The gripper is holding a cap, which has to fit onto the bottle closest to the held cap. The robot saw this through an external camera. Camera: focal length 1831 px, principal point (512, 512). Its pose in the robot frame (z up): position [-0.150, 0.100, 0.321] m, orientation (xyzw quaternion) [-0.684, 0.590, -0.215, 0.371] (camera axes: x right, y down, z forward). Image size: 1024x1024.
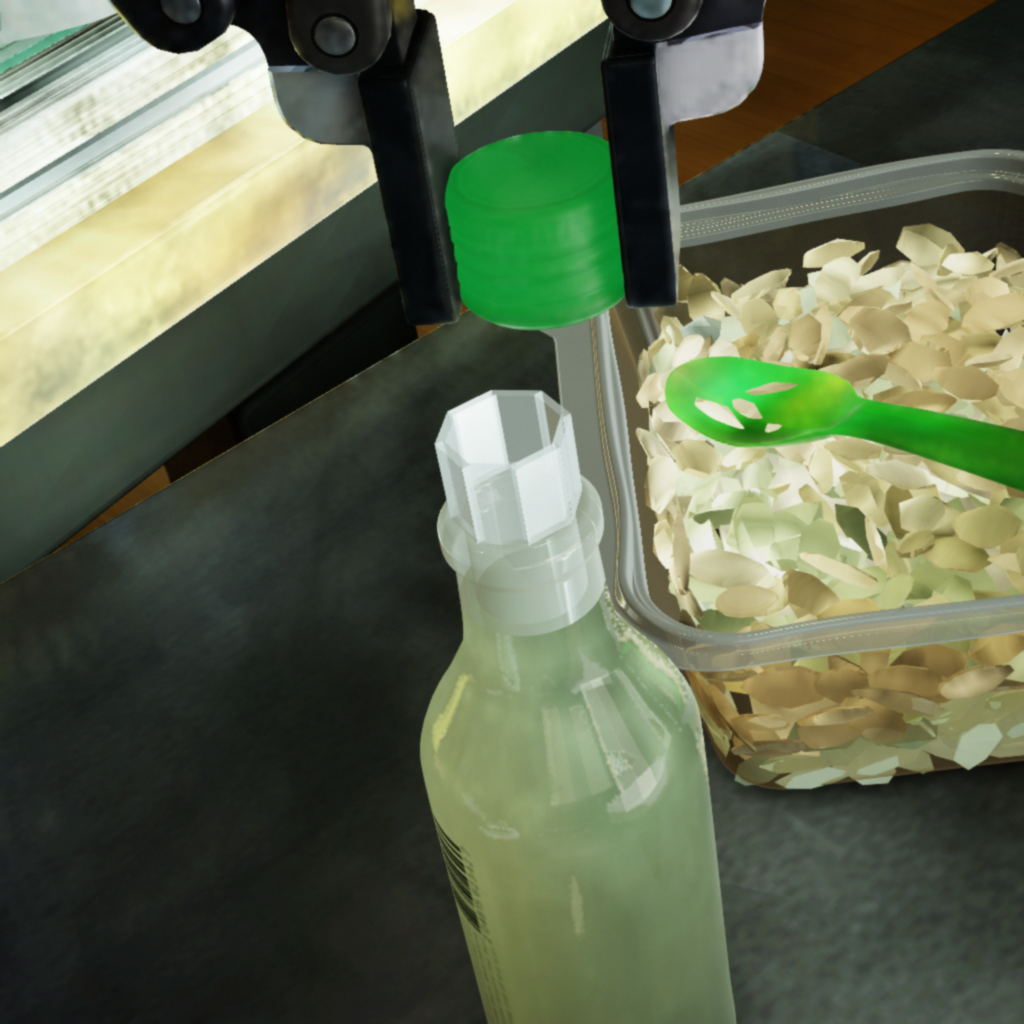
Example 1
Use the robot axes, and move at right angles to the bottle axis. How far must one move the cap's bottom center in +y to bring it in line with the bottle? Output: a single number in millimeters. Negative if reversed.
10

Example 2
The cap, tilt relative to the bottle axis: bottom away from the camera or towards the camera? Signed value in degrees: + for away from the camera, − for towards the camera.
-2.5

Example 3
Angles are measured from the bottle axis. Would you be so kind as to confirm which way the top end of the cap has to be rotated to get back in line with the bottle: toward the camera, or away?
Toward

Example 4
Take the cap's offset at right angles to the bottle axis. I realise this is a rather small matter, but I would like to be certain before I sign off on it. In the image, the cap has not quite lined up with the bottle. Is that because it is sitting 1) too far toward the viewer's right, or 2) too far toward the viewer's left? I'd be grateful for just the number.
1

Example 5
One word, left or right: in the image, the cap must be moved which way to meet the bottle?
left

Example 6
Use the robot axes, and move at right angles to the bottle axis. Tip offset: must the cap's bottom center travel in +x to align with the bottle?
No

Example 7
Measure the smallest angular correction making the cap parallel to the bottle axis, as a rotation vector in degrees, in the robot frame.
[1, -2, 0]

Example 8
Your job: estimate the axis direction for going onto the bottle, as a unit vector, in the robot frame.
[0.00, 0.00, -1.00]

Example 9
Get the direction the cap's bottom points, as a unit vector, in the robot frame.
[-0.04, -0.02, -1.00]
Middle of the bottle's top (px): (502, 428)
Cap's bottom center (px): (551, 286)
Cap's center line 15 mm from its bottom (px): (535, 189)
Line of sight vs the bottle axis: 53.4°
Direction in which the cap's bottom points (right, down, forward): [0.15, 0.79, 0.60]
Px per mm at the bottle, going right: 6.9
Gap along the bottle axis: 23 mm
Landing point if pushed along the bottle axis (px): (572, 418)
